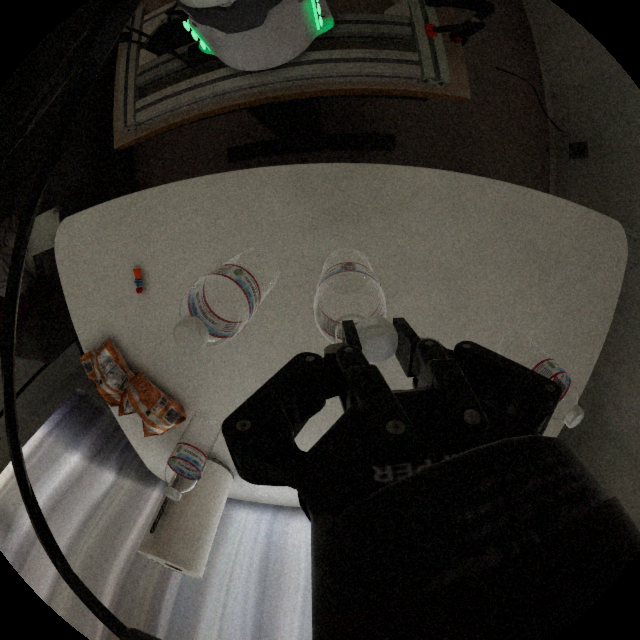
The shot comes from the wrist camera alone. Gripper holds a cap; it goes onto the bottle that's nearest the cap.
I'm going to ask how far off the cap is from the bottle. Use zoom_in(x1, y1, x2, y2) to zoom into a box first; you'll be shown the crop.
zoom_in(300, 260, 430, 390)
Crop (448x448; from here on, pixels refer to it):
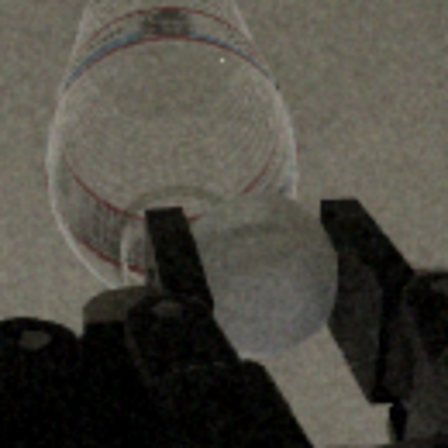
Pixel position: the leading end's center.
[253, 262]
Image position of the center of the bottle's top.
[180, 273]
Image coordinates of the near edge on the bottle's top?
[171, 221]
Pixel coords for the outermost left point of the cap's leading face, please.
[177, 278]
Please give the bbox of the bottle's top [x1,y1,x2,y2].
[123, 221, 238, 322]
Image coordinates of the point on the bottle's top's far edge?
[189, 322]
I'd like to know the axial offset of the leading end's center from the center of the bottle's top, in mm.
9
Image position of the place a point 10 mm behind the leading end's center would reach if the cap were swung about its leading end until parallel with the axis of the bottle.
[260, 290]
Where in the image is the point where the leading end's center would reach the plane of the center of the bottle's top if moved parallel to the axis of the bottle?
[248, 239]
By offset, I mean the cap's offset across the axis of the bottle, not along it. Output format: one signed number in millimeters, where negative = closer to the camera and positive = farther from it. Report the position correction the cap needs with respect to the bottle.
5
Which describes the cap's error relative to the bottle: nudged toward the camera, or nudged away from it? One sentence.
It's nudged toward the camera.
